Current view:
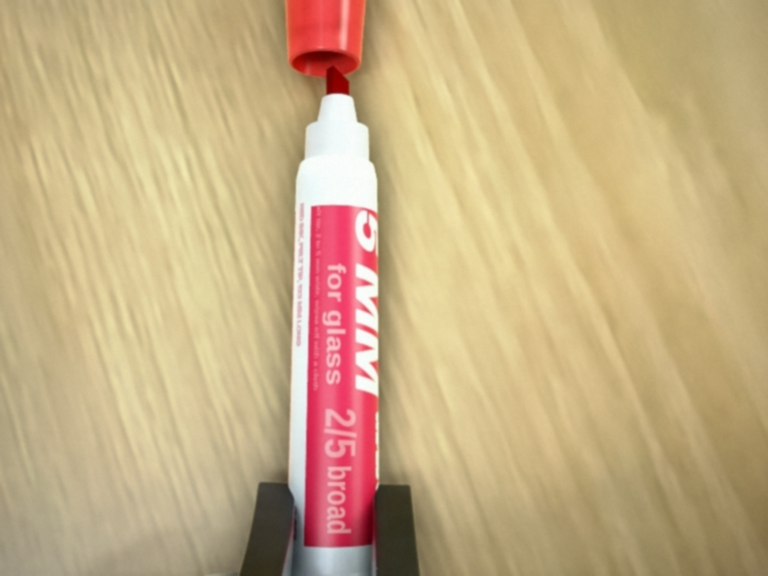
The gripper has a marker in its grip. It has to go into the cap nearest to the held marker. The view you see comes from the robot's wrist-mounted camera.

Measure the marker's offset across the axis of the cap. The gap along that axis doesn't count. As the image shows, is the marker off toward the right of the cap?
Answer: Yes
